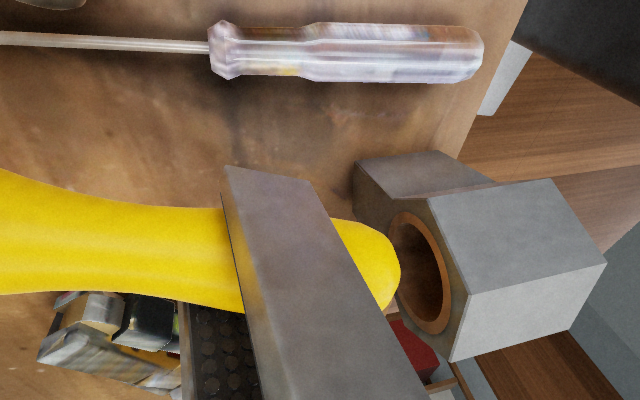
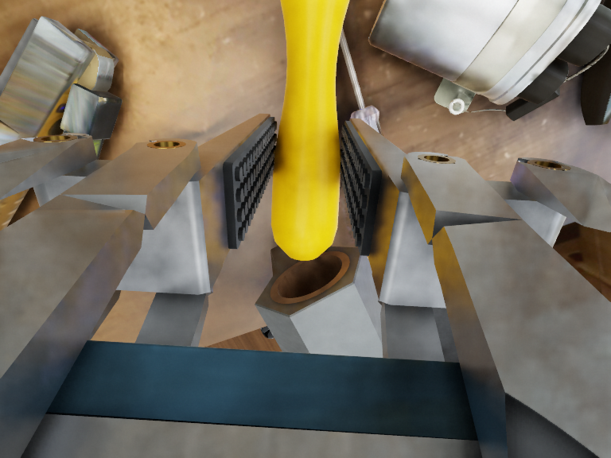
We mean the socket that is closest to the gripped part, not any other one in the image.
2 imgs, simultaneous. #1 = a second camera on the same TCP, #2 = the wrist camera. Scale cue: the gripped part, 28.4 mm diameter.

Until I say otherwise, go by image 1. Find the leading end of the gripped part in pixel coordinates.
(384, 272)
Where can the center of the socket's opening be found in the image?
(413, 271)
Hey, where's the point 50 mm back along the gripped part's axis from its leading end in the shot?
(230, 258)
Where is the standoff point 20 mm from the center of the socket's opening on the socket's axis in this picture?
(356, 283)
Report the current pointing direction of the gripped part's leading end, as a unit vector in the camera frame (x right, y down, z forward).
[0.85, 0.18, 0.50]
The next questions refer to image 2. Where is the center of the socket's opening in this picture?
(309, 275)
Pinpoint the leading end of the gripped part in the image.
(303, 253)
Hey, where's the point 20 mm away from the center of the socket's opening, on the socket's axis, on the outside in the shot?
(290, 238)
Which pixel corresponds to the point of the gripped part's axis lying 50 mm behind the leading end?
(307, 137)
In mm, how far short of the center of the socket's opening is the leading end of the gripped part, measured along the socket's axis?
10.6 mm
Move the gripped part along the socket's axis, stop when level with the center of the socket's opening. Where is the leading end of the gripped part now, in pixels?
(313, 273)
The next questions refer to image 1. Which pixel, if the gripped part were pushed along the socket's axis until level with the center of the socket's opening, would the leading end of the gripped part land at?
(414, 266)
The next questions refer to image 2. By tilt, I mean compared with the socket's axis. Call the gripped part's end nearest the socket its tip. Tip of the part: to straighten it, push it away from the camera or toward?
Toward
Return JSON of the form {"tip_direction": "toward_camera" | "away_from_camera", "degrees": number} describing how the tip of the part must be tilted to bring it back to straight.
{"tip_direction": "toward_camera", "degrees": 7}
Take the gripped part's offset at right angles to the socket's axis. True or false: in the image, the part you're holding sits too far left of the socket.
False
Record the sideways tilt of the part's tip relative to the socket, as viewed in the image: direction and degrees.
Left, 26°
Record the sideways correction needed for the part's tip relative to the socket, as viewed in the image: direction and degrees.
Right, 26°
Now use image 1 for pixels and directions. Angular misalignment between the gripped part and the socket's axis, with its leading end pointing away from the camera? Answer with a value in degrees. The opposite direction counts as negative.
24
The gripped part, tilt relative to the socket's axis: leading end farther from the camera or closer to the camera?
farther
